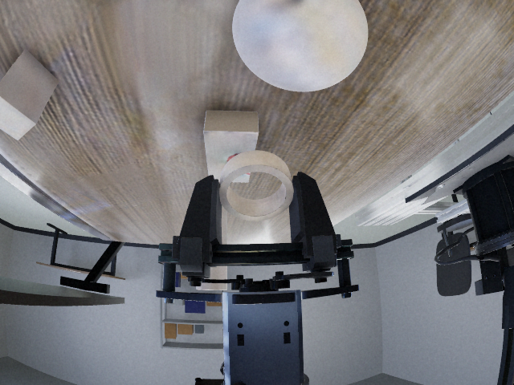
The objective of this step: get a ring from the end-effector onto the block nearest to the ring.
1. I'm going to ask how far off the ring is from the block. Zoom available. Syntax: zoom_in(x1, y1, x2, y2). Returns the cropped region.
zoom_in(180, 60, 360, 240)
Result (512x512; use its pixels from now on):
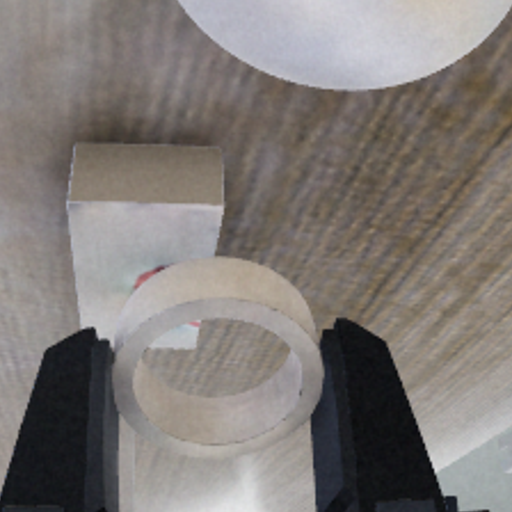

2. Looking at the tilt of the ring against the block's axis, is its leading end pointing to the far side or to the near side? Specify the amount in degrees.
25° to the far side

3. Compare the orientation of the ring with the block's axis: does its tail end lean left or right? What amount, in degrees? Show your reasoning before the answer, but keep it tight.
Leading end at [215, 340]
10 mm back along its center line: [217, 371]
If it were straight, that would be at [216, 384]
The difference has a component of 0.4 px left
At about 4.98 px/mm, that's 0.4 / 4.98 = 0.1 mm
Its tail end leans asin(0.1 / 10) = 1° that way, so its leading end points right
So: 1° left

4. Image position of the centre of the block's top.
[141, 288]

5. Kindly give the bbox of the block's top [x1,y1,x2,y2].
[64, 201, 225, 349]

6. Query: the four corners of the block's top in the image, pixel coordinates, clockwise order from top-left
[64, 201], [225, 206], [196, 349], [83, 347]

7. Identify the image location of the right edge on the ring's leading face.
[312, 340]

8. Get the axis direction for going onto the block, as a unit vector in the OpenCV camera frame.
[-0.03, -0.92, 0.40]

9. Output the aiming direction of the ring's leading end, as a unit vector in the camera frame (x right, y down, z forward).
[-0.04, -0.66, 0.75]

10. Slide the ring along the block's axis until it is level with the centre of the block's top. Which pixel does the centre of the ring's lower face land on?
[213, 286]
